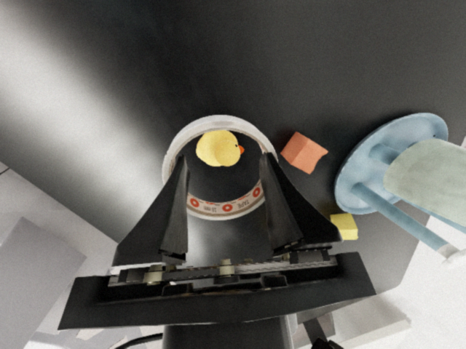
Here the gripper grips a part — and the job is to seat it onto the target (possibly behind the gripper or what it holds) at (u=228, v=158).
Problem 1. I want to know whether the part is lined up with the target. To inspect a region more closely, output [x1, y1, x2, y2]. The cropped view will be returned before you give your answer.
[150, 60, 330, 240]
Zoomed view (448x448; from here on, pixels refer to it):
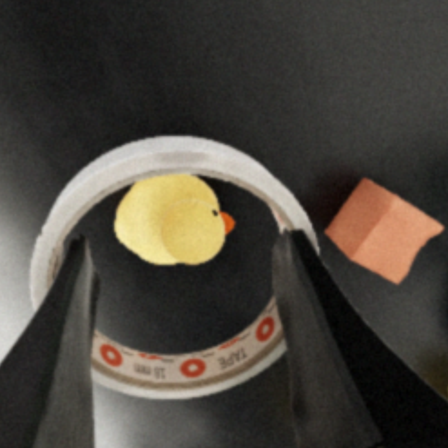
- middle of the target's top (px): x=196, y=244
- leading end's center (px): x=178, y=269
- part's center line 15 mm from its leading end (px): x=182, y=292
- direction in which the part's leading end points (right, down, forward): [-0.16, -0.51, 0.84]
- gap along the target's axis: 25.3 mm
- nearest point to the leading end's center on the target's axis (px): x=206, y=274
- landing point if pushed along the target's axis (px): x=171, y=240
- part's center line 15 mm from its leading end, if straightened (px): x=182, y=292
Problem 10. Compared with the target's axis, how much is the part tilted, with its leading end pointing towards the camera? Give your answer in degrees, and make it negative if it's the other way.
0
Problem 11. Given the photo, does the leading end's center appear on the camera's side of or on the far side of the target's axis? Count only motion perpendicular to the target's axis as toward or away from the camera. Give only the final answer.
camera's side
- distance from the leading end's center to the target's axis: 10.6 mm
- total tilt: 1°
